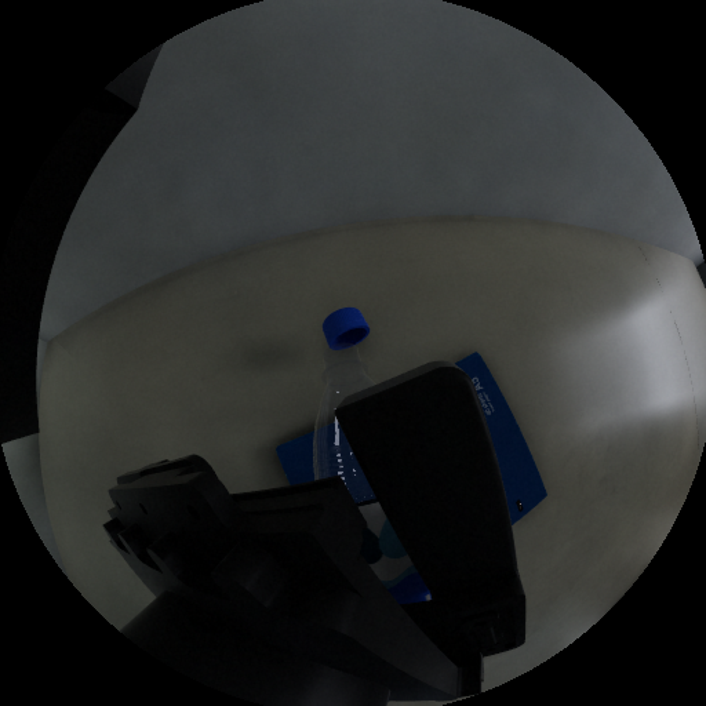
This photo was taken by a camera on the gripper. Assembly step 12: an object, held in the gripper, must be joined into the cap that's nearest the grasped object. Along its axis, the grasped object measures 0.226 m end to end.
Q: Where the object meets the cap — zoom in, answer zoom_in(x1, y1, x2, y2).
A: zoom_in(270, 320, 410, 460)
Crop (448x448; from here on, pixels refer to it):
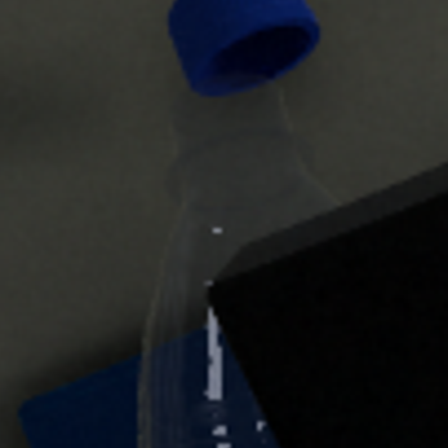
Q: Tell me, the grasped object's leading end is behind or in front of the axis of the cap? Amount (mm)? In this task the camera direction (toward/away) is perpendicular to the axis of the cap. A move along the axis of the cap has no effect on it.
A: Unclear from this view: probably between 3.0 mm in front and 8.0 mm behind. A closer look or another angle would help.
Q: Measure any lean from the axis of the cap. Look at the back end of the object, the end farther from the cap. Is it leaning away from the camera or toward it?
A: Toward it
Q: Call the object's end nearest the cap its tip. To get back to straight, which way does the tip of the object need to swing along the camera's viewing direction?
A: Toward the camera
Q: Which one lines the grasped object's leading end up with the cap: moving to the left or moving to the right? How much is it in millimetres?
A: right, 10.5 mm
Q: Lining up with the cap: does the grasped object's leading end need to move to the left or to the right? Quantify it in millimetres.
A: right, 10.5 mm
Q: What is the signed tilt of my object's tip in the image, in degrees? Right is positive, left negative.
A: 8°
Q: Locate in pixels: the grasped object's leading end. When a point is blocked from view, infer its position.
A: (225, 107)
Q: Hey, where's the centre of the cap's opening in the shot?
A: (255, 59)
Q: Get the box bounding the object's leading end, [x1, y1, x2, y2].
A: [168, 72, 281, 139]
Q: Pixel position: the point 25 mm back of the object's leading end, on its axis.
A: (249, 207)
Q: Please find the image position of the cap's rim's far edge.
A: (263, 80)
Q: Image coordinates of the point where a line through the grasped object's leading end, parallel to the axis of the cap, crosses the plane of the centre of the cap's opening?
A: (213, 80)
